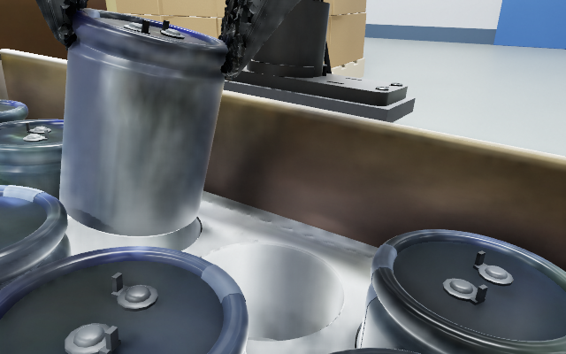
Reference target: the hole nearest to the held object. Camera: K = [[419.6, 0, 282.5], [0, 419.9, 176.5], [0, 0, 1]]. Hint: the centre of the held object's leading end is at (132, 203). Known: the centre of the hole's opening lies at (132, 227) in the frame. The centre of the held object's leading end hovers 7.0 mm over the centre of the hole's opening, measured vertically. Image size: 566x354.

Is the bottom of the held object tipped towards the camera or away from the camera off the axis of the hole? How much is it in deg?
Away, 5°

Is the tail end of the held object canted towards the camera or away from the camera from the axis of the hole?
Towards

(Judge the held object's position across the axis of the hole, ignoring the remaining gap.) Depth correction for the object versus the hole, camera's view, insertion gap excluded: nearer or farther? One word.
nearer

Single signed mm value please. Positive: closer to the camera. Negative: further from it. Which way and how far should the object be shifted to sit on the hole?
2

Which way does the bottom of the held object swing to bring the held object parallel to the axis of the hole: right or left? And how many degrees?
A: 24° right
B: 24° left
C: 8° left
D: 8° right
D

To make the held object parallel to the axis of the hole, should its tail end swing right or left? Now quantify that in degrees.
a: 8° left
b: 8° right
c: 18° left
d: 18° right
a

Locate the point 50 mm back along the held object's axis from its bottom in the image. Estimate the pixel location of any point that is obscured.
(155, 27)

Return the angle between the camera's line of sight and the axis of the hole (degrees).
63°

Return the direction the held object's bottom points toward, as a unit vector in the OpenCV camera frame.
[-0.24, 0.90, 0.36]

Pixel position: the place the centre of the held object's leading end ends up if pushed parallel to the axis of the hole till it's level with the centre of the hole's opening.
(133, 224)

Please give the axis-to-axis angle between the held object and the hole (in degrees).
9°

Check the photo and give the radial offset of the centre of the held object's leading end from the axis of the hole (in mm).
2 mm
